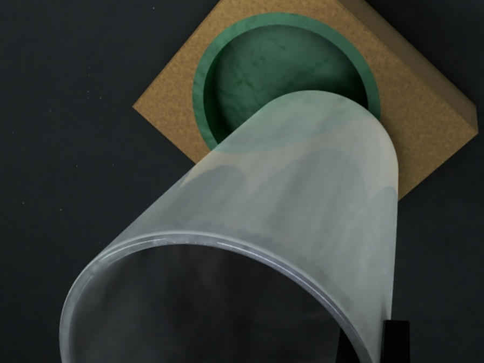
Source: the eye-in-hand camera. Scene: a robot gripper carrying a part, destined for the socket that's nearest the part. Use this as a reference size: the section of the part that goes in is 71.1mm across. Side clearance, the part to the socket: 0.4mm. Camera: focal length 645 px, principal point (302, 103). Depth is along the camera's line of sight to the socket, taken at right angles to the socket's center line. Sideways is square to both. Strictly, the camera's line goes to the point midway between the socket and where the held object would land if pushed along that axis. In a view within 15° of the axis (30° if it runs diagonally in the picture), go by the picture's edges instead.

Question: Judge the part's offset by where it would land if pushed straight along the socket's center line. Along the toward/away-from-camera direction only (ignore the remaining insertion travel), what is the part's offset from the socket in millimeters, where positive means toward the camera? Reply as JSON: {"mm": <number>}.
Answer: {"mm": -15}

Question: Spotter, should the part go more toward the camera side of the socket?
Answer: Yes

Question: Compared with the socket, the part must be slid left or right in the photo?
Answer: Left

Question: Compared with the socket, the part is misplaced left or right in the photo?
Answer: Right

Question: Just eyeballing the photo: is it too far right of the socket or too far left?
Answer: It's too far right.
